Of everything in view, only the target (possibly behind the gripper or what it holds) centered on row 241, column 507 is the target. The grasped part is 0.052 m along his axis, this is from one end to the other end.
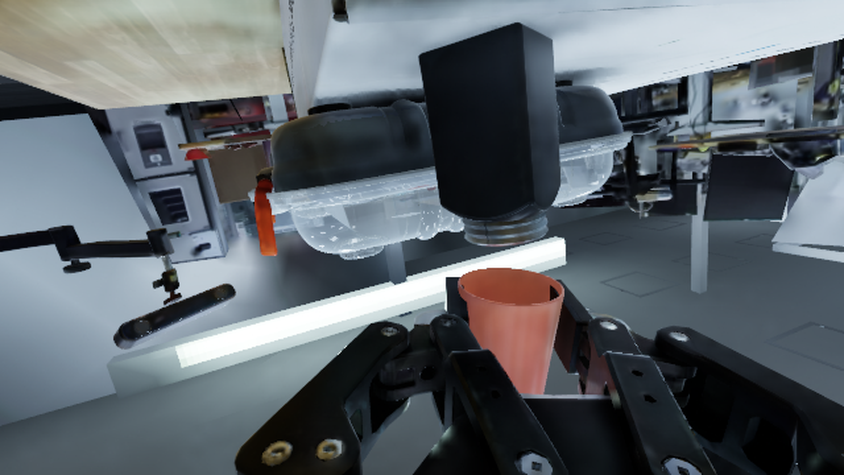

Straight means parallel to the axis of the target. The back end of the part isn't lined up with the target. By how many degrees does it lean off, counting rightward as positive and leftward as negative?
-8°
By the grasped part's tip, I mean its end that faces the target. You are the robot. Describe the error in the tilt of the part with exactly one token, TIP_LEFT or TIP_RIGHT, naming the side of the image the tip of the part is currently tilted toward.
TIP_RIGHT
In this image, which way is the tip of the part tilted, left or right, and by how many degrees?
Right, 8 degrees
